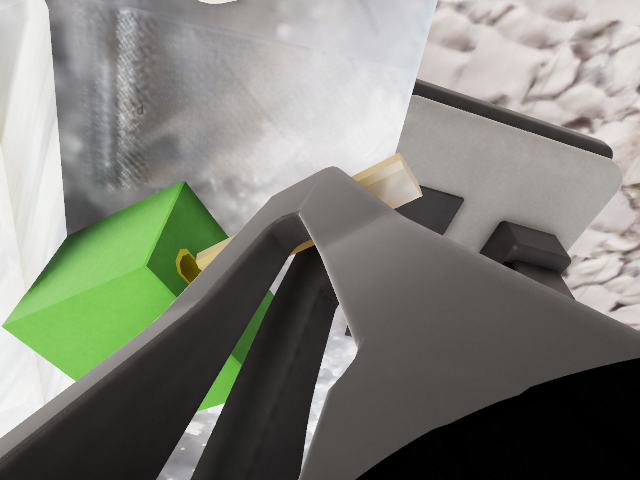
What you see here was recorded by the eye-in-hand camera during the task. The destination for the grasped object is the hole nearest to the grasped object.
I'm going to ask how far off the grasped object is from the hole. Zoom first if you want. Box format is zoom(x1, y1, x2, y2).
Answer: zoom(160, 230, 260, 330)
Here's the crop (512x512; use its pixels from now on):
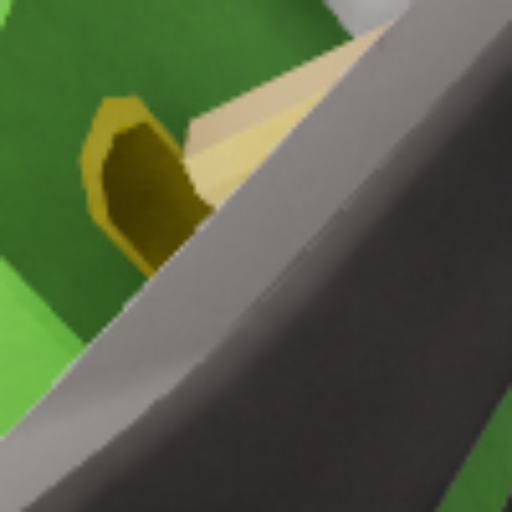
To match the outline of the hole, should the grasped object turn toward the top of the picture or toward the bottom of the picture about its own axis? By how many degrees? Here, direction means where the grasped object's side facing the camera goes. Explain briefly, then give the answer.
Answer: Across its leading end, its midline runs from x=186, y=141 to x=343, y=263
Matched to the hole, that would run from x=190, y=127 to x=340, y=276
So it's rolled about 9° toward the bottom of the picture
Answer: up, 9 deg
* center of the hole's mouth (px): x=195, y=244
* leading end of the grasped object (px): x=267, y=204
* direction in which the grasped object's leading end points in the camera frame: [-0.85, 0.39, 0.36]
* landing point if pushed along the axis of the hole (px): x=194, y=233
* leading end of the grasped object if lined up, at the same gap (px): x=268, y=215
